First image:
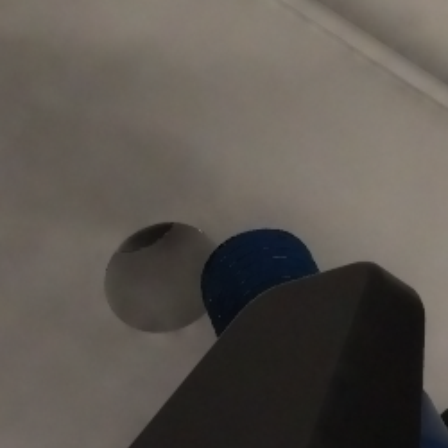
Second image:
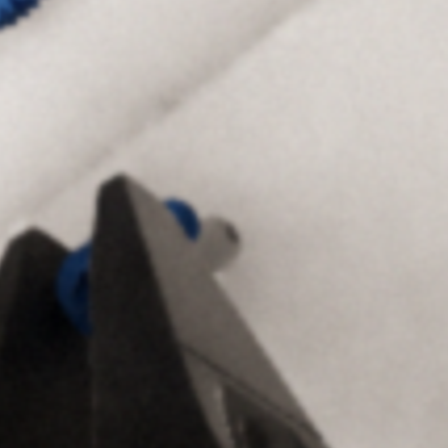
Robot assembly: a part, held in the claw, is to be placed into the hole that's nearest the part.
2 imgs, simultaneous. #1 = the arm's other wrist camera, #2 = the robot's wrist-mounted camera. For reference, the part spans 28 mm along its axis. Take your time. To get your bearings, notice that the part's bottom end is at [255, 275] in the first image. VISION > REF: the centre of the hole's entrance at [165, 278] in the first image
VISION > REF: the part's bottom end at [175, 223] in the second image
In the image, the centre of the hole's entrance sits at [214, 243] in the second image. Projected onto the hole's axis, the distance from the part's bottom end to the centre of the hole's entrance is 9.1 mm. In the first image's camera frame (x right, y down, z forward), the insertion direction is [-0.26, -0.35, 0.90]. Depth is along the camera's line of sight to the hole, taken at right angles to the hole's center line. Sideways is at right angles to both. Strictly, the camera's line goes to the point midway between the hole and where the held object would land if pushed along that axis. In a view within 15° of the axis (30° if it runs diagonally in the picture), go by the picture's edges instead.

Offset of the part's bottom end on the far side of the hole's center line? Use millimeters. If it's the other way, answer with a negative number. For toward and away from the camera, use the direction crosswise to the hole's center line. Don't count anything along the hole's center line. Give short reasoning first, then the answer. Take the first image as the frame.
The first image: leading end at [255, 275], hole at [165, 278]
The second image: leading end at [175, 223], hole at [214, 243]
Let g be the gap along the axis, d the offset away from the first image's camera, and s the offset to the right in the first image
s ≈ 5.9 mm
In the first image it looks 2.5 mm out along the axis: 0.5 g + 0.87 d - 0.04 s = 2.5
In the second image it looks 2.9 mm out along the axis: 0.47 g - 0.73 d - 0.5 s = 2.9
Solving: g = 9.2 mm, d = -2.1 mm
=> -2.1
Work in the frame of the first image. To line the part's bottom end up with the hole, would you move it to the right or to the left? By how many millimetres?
5.9 mm left
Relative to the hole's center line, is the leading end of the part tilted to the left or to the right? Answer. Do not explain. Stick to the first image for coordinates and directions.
Right
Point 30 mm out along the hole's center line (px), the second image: [133, 309]
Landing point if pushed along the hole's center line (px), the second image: [198, 207]
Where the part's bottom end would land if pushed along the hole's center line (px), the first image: [223, 219]
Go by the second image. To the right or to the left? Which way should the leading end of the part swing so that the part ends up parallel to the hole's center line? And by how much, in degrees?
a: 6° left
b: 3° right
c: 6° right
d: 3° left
b
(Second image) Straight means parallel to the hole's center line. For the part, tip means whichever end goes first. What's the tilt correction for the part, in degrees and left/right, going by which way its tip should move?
3° right
